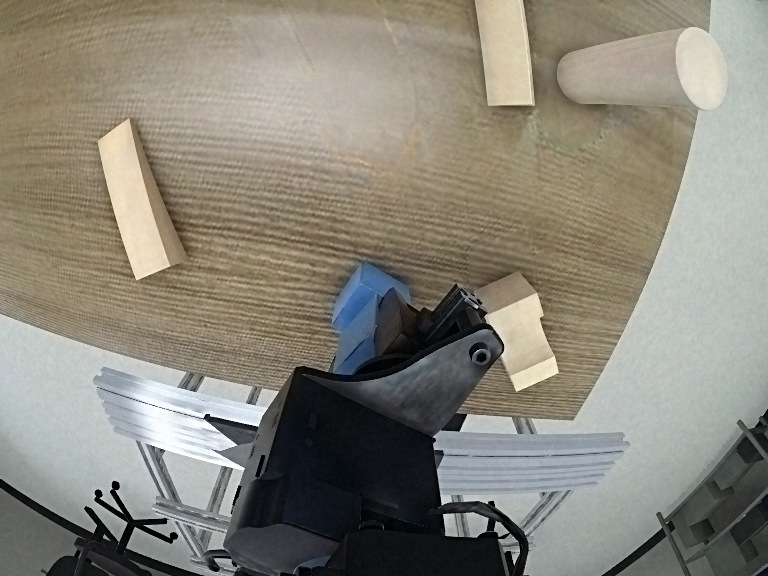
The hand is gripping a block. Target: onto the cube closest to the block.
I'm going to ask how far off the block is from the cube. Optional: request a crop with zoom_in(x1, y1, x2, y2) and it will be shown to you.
zoom_in(320, 240, 490, 410)
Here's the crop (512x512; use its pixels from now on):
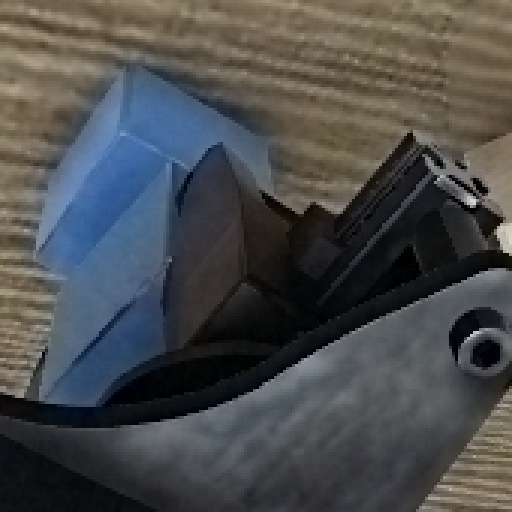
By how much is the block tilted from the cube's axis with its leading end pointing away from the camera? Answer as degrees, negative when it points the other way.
1.5
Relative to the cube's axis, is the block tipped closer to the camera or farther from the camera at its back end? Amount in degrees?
1.5° closer
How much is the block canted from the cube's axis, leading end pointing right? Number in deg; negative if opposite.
0.5
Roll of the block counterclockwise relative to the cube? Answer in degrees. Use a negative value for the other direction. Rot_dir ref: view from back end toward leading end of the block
-6.1
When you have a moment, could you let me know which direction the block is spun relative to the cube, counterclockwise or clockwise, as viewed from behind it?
Clockwise
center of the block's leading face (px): x=186, y=276
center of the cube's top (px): x=153, y=240
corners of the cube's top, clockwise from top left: x=120, y=126, x=281, y=217, x=184, y=341, x=29, y=261
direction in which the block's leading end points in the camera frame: [0.00, -0.42, 0.91]
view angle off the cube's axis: 31.1°
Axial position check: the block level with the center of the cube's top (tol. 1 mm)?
no
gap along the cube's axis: 10.7 mm
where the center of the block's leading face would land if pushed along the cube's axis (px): x=185, y=241
